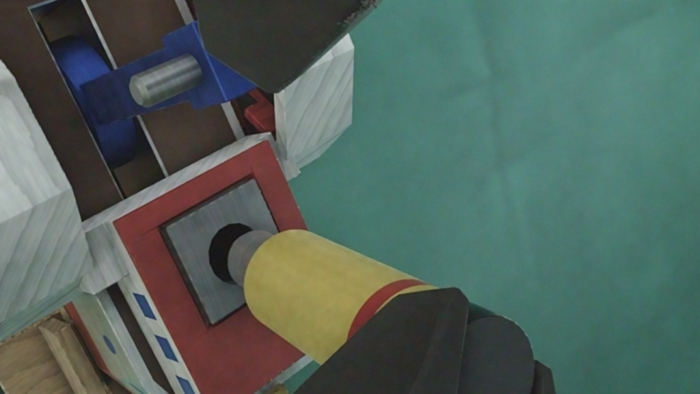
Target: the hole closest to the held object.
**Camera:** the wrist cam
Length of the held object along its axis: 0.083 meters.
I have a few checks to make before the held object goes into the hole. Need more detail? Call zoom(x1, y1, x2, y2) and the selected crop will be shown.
zoom(160, 120, 420, 380)
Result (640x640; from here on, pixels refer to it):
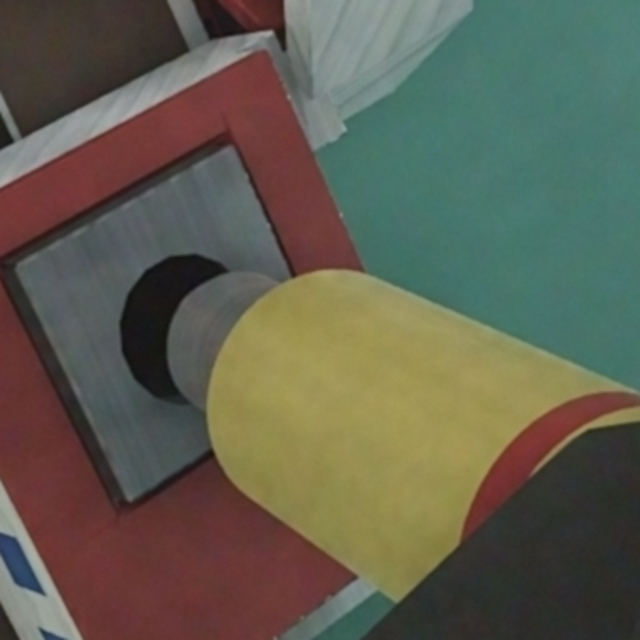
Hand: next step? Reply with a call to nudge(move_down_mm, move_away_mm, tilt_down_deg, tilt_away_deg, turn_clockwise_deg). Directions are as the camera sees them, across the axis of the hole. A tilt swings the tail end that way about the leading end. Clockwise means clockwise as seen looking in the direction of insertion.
nudge(-0.3, -1.9, -11, 3, 0)
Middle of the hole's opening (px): (188, 329)
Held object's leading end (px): (222, 335)
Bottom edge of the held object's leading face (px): (210, 399)
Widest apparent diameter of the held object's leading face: 133 px
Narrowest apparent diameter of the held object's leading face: 115 px
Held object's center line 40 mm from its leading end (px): (431, 453)
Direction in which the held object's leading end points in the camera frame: [-0.52, -0.17, 0.84]
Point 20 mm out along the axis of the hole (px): (294, 339)
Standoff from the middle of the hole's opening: 3.7 mm
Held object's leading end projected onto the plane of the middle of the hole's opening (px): (204, 333)
